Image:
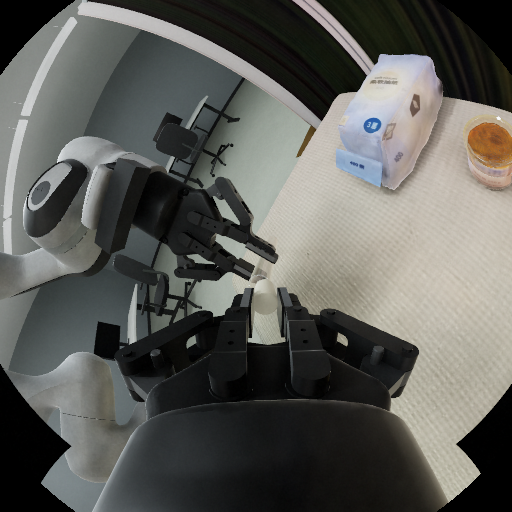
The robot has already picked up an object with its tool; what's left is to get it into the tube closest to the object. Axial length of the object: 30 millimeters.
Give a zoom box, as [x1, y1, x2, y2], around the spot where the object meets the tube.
[220, 230, 320, 330]
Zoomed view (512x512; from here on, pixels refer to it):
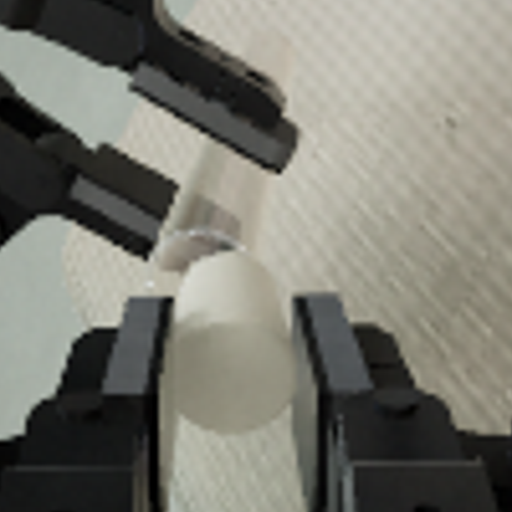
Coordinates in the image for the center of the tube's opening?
[201, 283]
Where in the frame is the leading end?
[228, 295]
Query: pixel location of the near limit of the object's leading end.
[240, 251]
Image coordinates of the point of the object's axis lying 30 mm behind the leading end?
[231, 380]
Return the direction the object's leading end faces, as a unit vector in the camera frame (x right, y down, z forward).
[0.02, -0.27, 0.96]
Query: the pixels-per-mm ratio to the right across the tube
5.8
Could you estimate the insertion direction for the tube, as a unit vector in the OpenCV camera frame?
[0.13, -0.27, 0.95]
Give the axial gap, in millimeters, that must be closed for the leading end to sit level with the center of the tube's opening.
6.2 mm
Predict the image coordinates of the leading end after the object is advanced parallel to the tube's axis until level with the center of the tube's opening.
[232, 280]
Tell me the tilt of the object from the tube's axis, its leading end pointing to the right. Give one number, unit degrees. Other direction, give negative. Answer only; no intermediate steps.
-6
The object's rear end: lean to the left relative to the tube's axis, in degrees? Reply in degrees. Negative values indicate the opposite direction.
-6
